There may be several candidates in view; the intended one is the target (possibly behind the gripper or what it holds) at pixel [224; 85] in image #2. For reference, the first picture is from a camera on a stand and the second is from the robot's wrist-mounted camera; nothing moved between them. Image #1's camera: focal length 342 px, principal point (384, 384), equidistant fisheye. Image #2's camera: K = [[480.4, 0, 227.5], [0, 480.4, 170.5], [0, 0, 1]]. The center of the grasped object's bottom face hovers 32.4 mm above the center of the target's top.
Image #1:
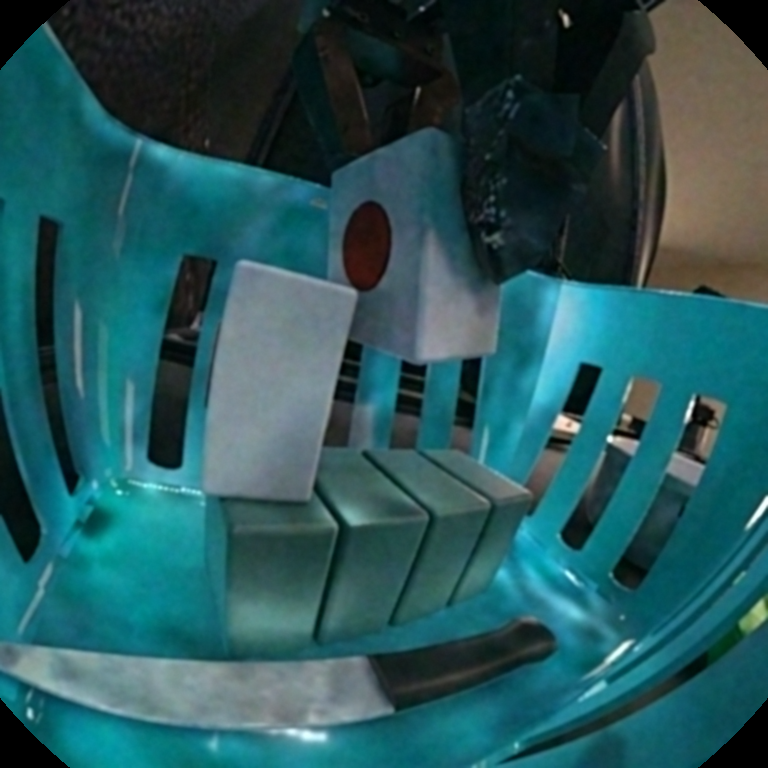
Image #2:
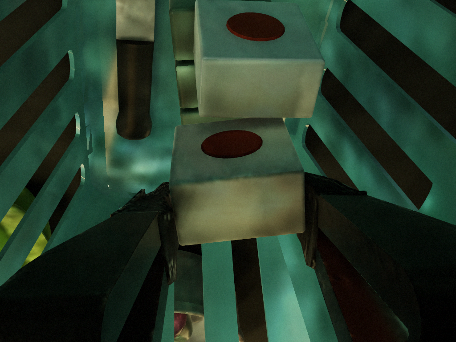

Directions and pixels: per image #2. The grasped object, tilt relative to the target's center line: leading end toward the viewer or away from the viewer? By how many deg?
Away, 15°
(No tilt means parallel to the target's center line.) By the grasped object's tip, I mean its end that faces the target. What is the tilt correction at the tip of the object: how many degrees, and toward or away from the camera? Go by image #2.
15° toward the camera
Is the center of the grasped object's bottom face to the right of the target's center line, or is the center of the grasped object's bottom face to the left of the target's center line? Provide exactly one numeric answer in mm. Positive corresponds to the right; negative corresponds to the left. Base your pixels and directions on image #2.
-1.1
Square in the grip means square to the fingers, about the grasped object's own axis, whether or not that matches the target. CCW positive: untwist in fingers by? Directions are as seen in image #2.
-2°
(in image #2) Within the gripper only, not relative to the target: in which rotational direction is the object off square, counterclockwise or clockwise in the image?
Counterclockwise
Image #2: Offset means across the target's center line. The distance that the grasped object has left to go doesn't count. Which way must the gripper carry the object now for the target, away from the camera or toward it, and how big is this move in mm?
Toward the camera, 3.1 mm.
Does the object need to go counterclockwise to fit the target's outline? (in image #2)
No
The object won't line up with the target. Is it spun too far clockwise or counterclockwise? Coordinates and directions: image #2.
It's spun 3° too far counterclockwise.
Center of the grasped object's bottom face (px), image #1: (402, 341)
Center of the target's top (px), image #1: (353, 477)
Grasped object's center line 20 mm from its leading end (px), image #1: (407, 248)
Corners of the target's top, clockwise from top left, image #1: (289, 443), (355, 446), (433, 514), (349, 525)
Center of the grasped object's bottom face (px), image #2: (230, 146)
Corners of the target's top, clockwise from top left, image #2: (174, 66), (271, 59), (269, 103), (179, 110)
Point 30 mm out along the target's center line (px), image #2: (232, 134)
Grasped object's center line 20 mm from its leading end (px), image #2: (234, 175)
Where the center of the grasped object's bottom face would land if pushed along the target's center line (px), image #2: (222, 92)
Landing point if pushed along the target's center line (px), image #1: (366, 478)
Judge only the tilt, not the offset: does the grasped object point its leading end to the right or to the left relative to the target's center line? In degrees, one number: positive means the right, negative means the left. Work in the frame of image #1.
11
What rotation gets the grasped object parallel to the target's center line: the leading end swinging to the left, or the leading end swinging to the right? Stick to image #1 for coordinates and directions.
Left
